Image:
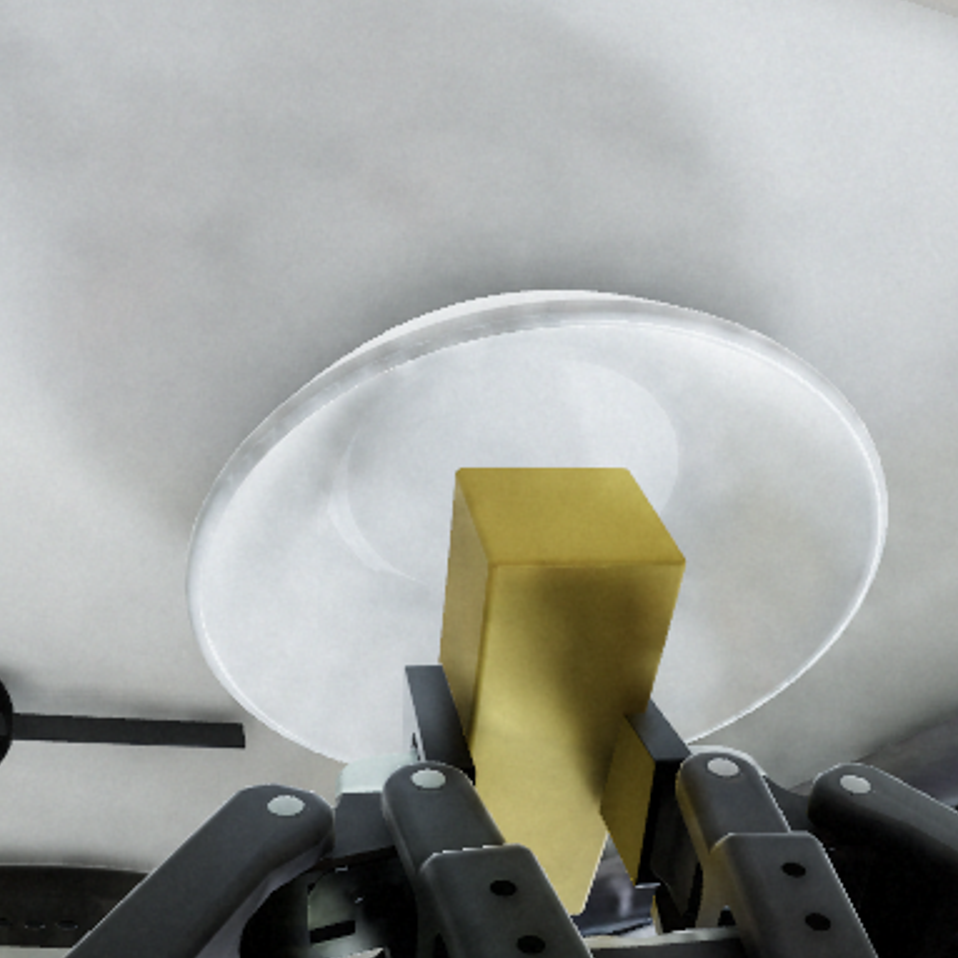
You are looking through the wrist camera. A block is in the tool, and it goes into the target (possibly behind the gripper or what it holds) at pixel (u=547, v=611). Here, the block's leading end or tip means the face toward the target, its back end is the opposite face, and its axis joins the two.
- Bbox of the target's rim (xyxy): [205, 328, 863, 777]
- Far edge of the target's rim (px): (571, 771)
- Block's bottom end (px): (514, 667)

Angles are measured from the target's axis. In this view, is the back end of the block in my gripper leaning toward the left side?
No

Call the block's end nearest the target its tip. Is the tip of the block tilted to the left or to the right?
The tip is tilted to the left.

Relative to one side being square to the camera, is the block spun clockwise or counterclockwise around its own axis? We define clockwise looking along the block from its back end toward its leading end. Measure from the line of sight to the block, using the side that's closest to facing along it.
Clockwise
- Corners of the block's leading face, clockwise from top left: (453, 462), (630, 465), (553, 814), (421, 820)
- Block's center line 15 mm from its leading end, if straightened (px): (525, 737)

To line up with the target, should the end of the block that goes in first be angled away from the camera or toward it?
toward

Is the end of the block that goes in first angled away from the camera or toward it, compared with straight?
away

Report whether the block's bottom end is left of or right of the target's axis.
Left
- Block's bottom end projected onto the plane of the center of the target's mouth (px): (505, 618)
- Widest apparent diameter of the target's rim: 668 px
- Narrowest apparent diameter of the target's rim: 440 px
